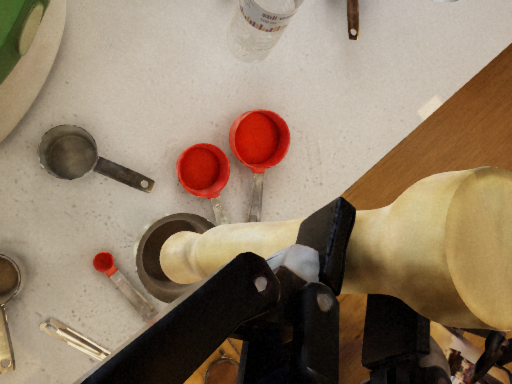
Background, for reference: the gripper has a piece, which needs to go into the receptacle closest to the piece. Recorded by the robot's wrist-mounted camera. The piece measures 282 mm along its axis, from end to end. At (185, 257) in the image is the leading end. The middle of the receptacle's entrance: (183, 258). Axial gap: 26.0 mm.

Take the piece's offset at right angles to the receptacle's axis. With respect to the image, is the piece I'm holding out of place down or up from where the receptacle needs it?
up
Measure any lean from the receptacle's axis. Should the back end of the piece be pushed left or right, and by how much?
Left, 9°
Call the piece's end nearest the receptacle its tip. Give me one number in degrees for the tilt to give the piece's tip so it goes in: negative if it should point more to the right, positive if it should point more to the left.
-9°
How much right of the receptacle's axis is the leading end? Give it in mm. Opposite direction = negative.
-1.1
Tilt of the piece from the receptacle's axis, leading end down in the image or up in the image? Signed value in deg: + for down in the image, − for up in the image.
4
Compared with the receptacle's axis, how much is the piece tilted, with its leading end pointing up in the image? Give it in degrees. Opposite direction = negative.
-4
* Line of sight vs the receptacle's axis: 8°
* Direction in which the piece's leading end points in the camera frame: [-0.41, 0.14, 0.90]
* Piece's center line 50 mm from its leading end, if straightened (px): (193, 262)
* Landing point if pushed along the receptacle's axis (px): (182, 255)
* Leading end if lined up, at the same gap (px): (186, 261)
